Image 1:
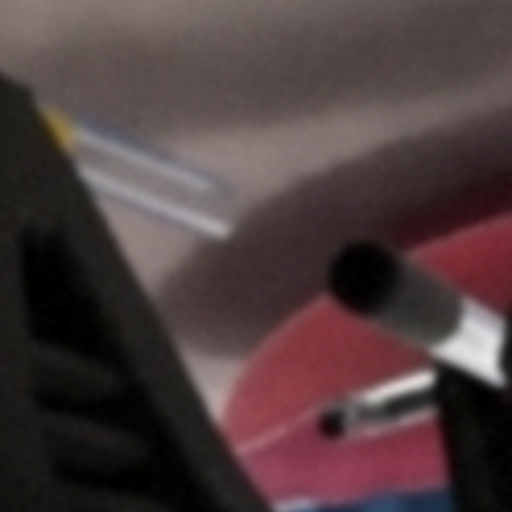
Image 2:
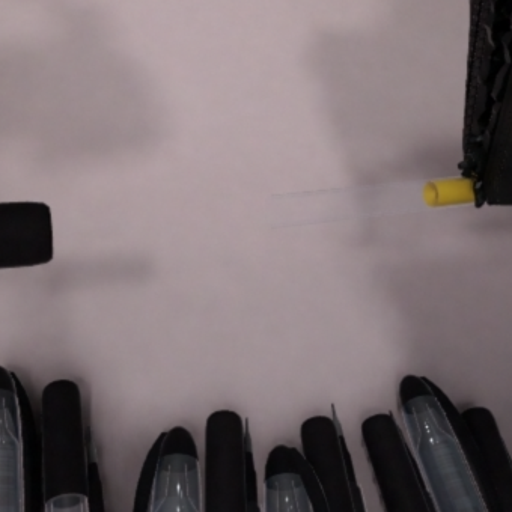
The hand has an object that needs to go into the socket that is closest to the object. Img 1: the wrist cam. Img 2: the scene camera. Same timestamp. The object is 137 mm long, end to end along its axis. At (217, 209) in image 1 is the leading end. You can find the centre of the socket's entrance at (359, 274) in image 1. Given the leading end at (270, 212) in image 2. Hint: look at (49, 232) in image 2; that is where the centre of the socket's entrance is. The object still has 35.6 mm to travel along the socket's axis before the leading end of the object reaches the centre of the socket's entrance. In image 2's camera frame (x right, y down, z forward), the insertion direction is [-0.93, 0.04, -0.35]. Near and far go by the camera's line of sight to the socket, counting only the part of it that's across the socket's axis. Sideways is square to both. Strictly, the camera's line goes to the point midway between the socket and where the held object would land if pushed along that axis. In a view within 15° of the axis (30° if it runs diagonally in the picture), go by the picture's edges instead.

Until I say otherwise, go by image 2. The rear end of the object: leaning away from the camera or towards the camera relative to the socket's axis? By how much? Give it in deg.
Towards, 3°
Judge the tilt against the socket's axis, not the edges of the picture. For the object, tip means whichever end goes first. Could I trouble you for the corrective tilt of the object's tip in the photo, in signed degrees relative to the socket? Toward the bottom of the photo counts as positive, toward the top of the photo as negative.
-4°
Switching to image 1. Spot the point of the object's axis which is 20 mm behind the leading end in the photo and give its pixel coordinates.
(115, 167)
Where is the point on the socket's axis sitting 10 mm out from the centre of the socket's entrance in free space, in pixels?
(327, 254)
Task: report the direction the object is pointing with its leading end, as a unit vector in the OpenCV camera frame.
[0.59, 0.25, 0.77]
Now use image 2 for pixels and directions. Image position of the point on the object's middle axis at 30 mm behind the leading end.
(426, 194)
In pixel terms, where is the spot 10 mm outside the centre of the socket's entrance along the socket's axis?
(117, 229)
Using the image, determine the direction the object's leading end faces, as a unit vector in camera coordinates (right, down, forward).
[-0.94, 0.11, -0.31]
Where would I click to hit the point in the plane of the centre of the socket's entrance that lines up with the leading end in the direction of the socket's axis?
(49, 220)
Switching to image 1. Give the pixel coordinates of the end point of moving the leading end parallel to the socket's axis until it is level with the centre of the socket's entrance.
(352, 288)
